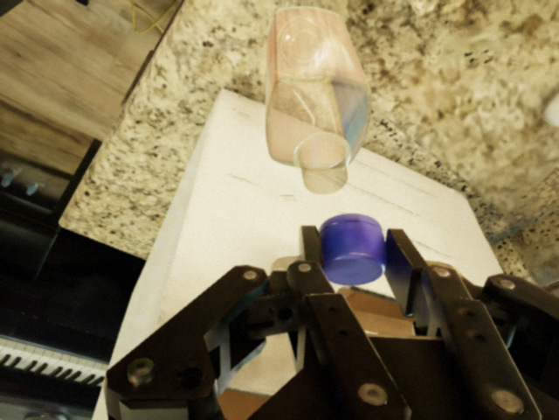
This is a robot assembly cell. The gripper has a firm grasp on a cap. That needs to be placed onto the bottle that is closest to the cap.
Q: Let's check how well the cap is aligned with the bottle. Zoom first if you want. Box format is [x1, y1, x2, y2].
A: [280, 130, 450, 300]
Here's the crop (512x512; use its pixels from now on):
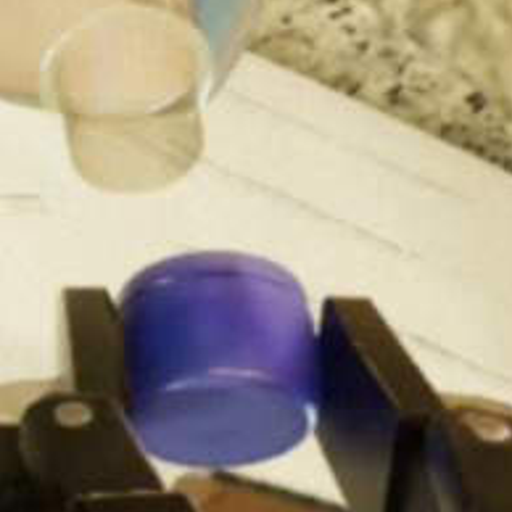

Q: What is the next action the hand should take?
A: Swing the cap's tail end 5° right and 7° toward the camera, pivoting on its leading end. Move the cap 0.69 cm left and 0.77 cm toward the camera. Then slide it straight on.

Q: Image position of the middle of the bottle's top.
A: [136, 147]

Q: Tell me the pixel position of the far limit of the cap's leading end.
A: [216, 353]

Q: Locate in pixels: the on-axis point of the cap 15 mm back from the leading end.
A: [215, 388]

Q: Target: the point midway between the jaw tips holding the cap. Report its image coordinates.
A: [211, 344]

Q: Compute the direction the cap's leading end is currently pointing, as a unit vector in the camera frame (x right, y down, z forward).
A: [0.04, -0.80, 0.60]

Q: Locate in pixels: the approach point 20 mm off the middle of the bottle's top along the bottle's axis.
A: [149, 229]

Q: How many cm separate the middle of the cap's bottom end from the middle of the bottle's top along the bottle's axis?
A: 3.09 cm

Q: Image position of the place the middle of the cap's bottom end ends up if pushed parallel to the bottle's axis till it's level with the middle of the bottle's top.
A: [181, 172]

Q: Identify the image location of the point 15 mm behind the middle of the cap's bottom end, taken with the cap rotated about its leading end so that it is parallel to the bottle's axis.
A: [223, 381]
